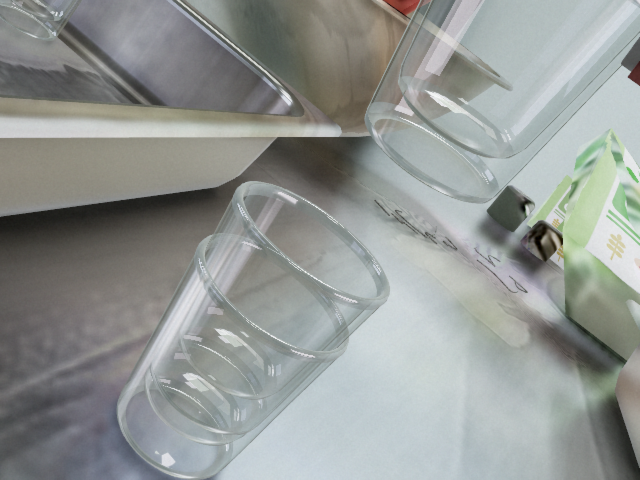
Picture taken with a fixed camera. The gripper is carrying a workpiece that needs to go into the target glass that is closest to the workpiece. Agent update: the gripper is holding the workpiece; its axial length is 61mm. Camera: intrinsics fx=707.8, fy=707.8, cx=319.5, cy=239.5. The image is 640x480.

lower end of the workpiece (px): (427, 157)
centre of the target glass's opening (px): (316, 238)
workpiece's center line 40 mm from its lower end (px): (520, 23)
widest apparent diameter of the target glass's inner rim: 171 px
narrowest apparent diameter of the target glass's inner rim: 56 px
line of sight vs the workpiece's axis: 71°
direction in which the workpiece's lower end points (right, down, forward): [-0.47, 0.74, 0.48]
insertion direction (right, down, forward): [-0.57, 0.75, 0.33]
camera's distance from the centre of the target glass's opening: 19.8 cm
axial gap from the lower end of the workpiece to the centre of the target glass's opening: 36.4 mm
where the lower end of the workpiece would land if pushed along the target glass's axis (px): (347, 260)
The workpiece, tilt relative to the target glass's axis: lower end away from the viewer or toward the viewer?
away
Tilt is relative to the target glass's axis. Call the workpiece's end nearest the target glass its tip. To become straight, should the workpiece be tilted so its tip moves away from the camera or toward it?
It should be tilted so its tip moves toward the camera.
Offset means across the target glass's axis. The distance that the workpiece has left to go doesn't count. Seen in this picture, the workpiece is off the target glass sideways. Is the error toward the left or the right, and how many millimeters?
Toward the right, 10.5 mm
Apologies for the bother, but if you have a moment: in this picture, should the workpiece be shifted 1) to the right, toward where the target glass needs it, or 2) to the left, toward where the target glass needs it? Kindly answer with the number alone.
2
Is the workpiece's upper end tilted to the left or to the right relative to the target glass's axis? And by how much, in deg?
left, 3°
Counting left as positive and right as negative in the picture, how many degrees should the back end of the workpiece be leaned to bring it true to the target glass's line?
-3°
